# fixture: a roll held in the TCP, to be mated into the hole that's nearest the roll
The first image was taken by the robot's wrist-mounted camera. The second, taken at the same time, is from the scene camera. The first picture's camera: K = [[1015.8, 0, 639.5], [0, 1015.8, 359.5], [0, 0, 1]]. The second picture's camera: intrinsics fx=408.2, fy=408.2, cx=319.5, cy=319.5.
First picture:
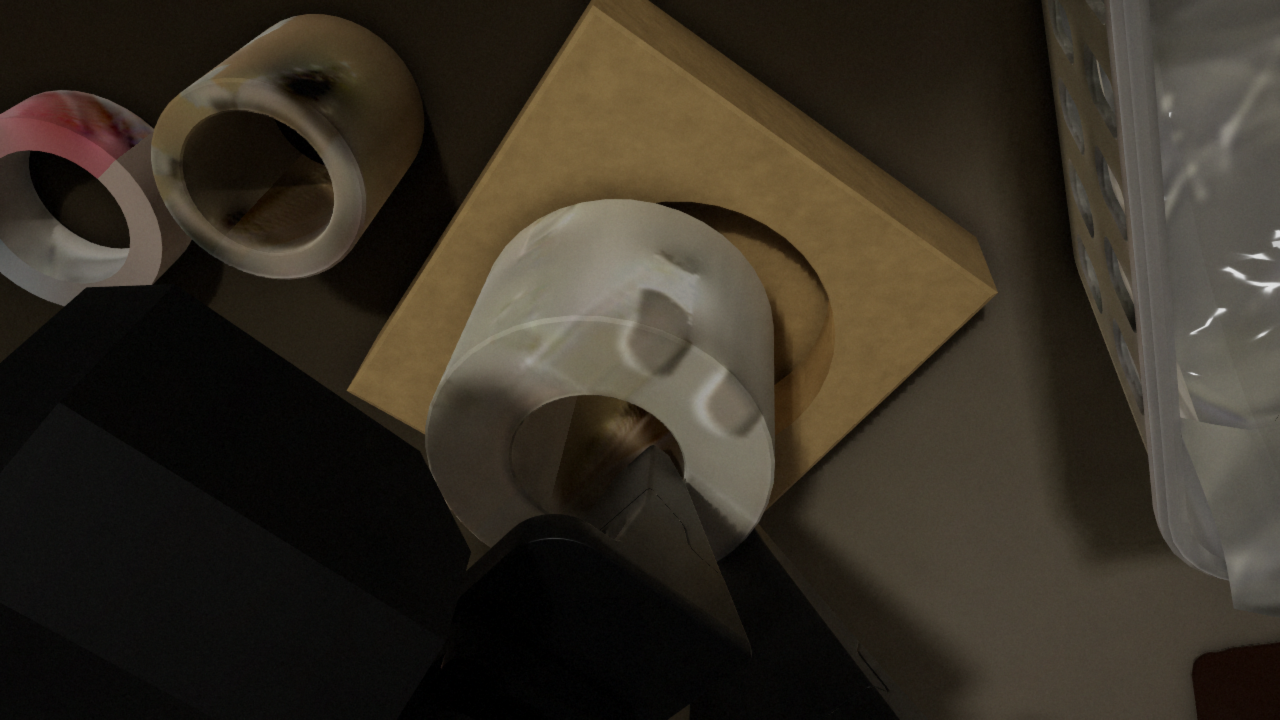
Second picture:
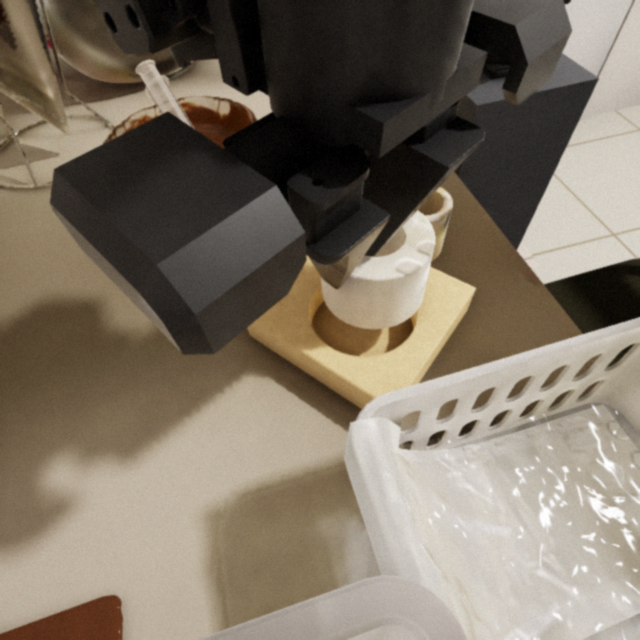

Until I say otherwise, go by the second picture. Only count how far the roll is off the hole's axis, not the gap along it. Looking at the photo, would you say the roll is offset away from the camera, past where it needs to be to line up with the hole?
Yes
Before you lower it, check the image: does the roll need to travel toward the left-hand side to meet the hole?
Yes
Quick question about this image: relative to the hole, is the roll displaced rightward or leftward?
It's displaced rightward.
